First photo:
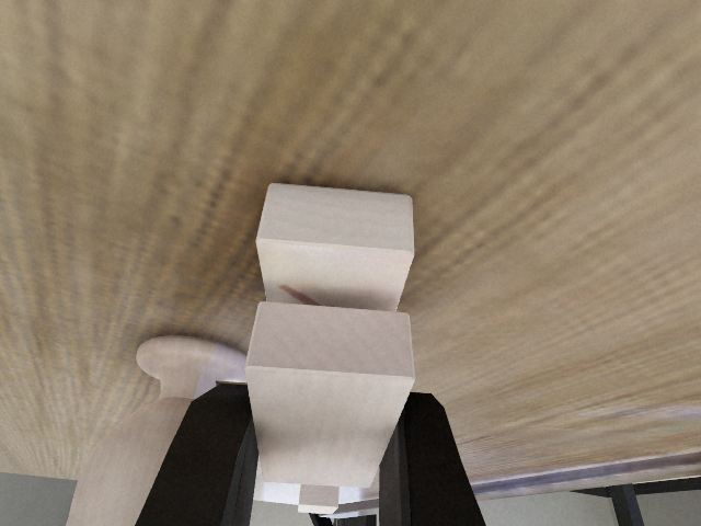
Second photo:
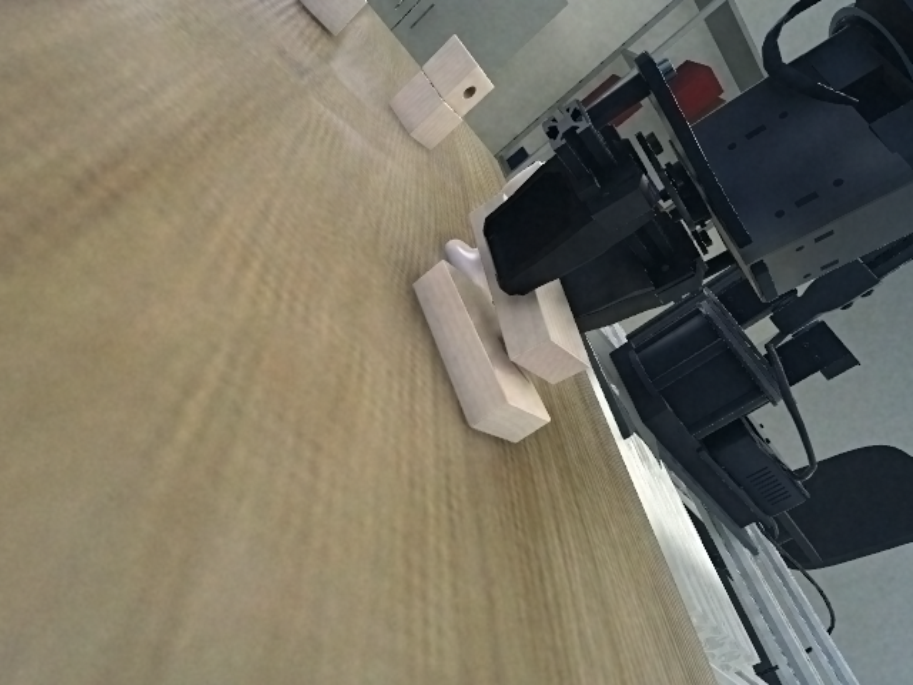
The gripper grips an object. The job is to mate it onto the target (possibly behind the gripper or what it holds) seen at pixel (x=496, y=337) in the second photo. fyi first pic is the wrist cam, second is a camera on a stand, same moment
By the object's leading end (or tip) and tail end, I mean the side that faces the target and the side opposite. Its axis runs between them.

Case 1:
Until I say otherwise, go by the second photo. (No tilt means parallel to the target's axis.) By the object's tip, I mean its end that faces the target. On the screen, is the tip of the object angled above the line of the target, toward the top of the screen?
Yes
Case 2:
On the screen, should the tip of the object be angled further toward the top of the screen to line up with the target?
No
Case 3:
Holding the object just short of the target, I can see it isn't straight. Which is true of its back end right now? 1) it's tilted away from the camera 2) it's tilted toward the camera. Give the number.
2
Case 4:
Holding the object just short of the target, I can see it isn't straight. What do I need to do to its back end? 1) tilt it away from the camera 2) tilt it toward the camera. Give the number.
1
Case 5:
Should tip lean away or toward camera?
toward
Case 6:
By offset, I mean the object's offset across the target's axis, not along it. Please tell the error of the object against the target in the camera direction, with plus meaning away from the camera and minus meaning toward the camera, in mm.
+5.4 mm
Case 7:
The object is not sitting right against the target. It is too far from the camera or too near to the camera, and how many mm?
Too far from the camera, by 5.4 mm.
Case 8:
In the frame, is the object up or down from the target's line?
It's up from the line in the frame.
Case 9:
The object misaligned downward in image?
No
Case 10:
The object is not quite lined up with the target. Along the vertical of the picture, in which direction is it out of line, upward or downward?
Upward
